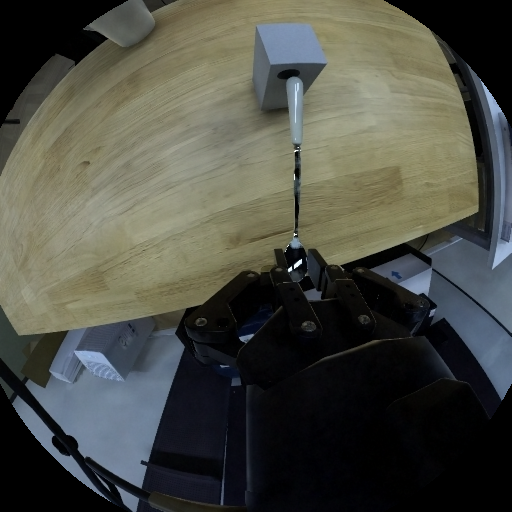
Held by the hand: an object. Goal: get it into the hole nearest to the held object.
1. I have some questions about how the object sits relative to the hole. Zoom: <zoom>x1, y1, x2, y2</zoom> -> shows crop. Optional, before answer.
<zoom>240, 40, 340, 140</zoom>
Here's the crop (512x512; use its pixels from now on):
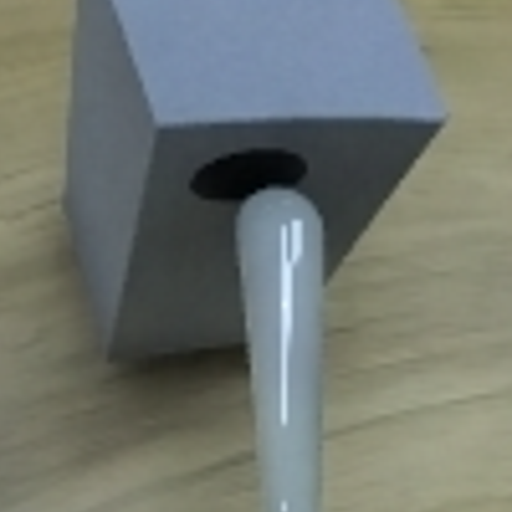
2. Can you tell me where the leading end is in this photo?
(277, 190)
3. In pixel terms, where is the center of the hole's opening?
(249, 176)
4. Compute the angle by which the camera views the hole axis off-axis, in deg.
62 degrees
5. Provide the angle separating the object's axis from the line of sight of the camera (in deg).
62 degrees
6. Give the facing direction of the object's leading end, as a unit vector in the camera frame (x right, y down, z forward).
[-0.02, -0.92, -0.40]
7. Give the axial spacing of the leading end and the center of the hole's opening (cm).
0.25 cm
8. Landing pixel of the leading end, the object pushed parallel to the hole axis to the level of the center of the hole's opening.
(273, 178)
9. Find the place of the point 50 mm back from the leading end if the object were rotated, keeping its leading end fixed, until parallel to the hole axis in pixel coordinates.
(355, 462)
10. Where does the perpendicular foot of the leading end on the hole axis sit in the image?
(253, 188)
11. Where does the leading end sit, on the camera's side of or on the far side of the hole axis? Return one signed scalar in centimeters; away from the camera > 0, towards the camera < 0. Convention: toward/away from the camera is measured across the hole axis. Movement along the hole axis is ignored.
0.27
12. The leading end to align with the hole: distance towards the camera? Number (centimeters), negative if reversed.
0.27
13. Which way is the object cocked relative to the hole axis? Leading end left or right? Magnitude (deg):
right, 11 degrees
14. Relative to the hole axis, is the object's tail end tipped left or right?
left
